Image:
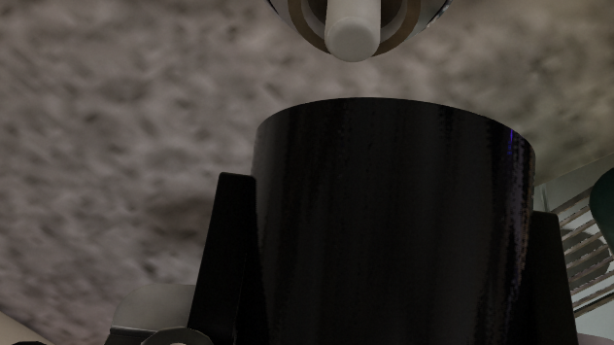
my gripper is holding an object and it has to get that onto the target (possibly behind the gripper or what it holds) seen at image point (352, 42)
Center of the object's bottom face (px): (394, 153)
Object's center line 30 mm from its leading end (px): (380, 312)
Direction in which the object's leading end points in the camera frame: [0.09, -0.95, 0.29]
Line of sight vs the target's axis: 37°
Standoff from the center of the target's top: 3.46 cm
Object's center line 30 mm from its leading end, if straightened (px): (393, 280)
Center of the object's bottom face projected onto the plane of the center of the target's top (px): (394, 41)
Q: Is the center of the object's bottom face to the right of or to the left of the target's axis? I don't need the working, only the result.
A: Right
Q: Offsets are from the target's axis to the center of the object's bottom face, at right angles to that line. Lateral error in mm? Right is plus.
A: 9.1 mm
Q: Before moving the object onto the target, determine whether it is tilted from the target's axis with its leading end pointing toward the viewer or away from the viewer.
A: Toward
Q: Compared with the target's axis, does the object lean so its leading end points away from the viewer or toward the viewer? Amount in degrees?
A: Toward, 26°
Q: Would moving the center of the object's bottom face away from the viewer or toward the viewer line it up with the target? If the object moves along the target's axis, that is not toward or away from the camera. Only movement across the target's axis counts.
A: Away
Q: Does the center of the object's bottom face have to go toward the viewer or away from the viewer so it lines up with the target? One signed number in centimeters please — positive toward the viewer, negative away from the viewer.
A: -0.07
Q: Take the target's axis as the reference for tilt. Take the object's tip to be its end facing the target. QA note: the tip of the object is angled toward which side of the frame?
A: Right
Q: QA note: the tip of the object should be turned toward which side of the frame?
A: Left
